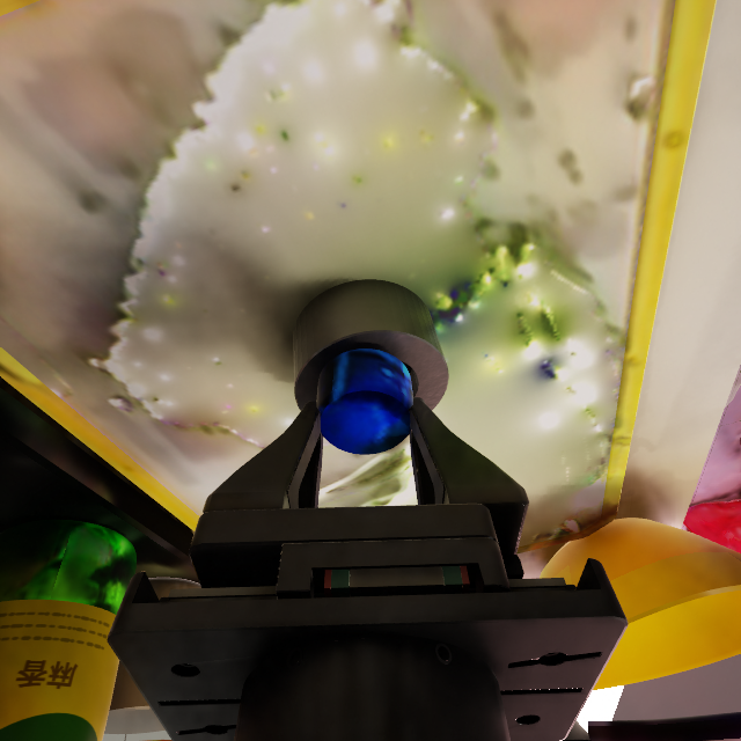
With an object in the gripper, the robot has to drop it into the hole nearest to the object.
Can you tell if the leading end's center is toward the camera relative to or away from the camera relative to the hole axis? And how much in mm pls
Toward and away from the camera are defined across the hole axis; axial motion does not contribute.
Toward, 9.9 mm
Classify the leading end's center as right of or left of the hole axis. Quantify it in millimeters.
Left, 2.9 mm
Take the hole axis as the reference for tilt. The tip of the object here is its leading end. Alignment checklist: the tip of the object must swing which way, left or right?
left
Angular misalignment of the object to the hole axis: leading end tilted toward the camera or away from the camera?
Away
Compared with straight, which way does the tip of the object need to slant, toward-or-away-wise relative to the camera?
Toward the camera
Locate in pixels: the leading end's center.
[364, 385]
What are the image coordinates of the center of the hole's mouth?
[372, 390]
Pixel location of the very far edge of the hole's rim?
[377, 419]
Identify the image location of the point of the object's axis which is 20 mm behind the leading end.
[365, 421]
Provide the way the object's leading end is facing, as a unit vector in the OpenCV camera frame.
[-0.02, -0.64, 0.77]
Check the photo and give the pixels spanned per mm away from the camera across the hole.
1.6
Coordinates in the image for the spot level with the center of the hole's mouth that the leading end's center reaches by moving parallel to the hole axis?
[363, 375]
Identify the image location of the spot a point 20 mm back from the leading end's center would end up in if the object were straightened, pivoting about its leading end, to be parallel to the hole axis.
[371, 424]
